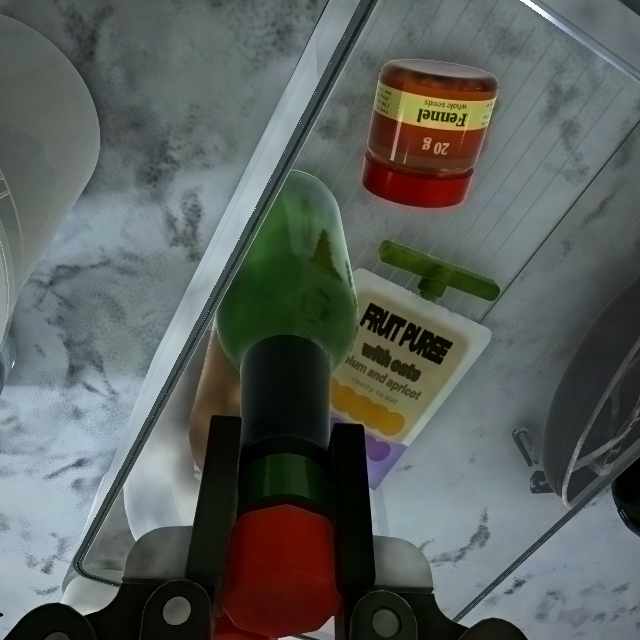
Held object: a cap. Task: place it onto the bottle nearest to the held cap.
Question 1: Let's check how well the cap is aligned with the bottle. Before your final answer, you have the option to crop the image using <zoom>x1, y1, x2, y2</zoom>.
<zoom>190, 430, 400, 640</zoom>
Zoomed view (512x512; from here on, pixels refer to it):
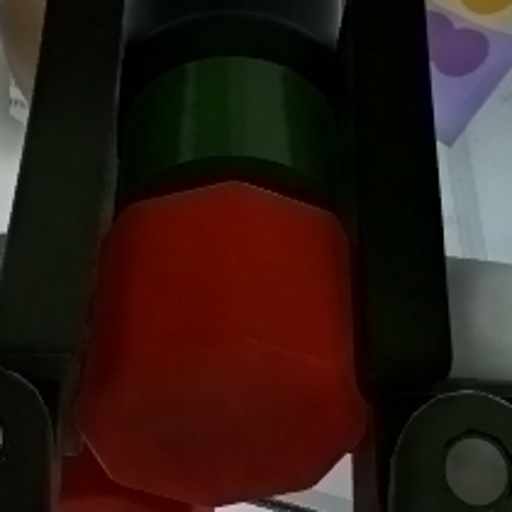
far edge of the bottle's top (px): (227, 307)
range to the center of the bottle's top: 13.5 cm
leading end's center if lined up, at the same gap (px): (228, 261)

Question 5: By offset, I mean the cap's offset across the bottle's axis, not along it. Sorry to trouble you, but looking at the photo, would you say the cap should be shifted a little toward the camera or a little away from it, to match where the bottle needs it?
toward

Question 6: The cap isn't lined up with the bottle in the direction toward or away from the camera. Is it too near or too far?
Too far
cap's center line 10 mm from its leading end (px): (221, 378)
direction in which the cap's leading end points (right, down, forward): [-0.03, -0.54, 0.84]
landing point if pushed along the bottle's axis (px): (224, 246)

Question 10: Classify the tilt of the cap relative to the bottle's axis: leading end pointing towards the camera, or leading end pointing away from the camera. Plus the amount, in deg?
towards, 1°

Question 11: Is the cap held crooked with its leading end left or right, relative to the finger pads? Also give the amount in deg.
0°
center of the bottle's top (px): (229, 234)
